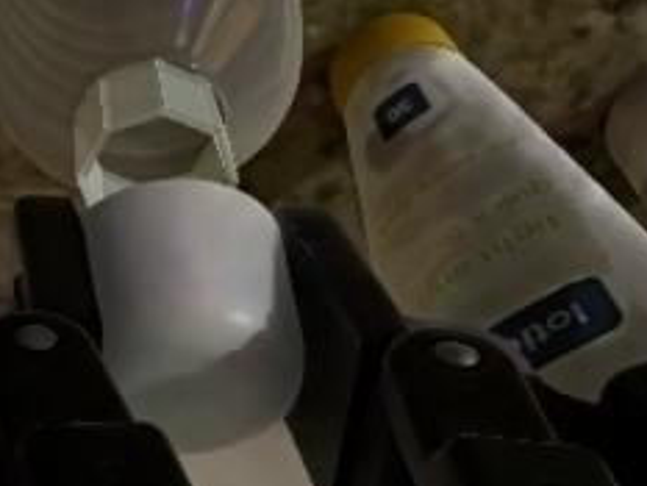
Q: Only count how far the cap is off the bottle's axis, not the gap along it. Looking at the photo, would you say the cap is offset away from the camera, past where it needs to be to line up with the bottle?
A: No
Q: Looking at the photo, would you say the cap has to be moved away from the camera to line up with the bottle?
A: Yes
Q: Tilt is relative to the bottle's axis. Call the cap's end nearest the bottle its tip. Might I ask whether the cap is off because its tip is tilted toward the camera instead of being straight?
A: Yes
